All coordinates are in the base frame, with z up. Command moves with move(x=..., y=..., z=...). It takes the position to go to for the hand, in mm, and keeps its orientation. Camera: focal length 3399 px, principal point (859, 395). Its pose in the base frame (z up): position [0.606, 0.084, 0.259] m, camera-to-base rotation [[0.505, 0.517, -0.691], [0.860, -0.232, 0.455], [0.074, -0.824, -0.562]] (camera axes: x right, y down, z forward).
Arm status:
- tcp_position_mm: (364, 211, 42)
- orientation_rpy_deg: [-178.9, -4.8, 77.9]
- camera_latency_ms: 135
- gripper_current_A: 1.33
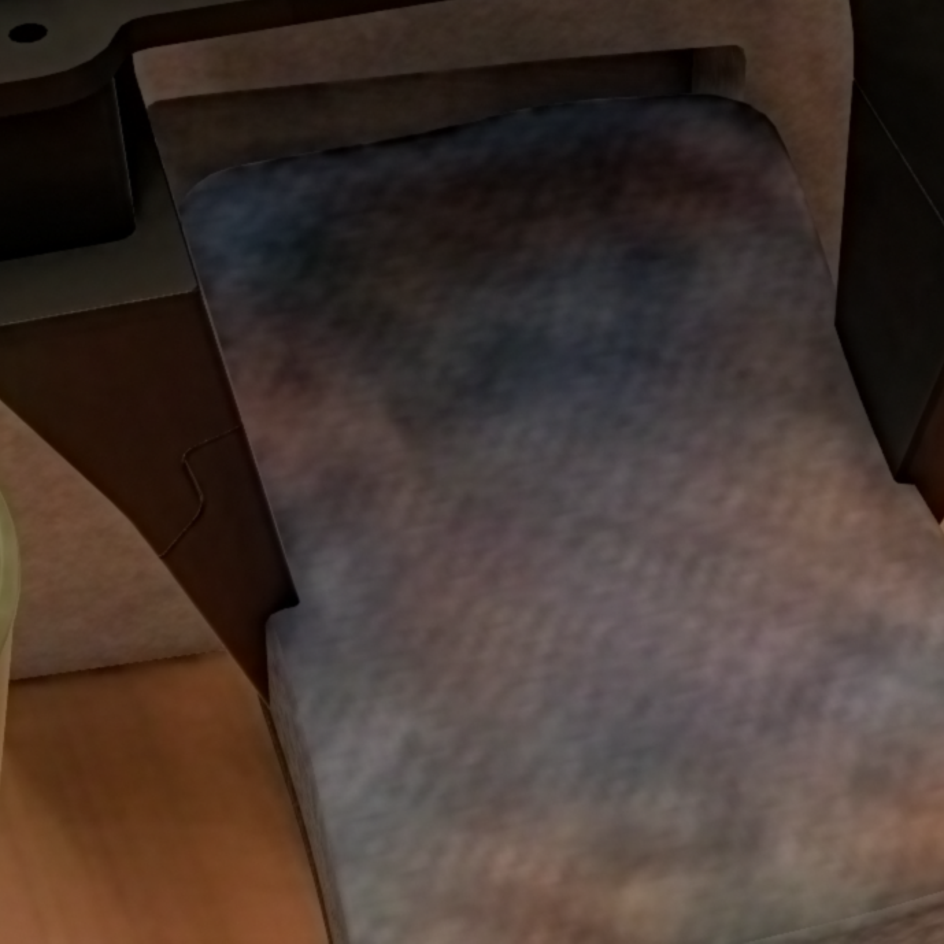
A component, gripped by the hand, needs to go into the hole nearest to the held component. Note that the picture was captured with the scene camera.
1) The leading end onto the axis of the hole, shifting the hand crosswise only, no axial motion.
move(x=364, y=211, z=42)
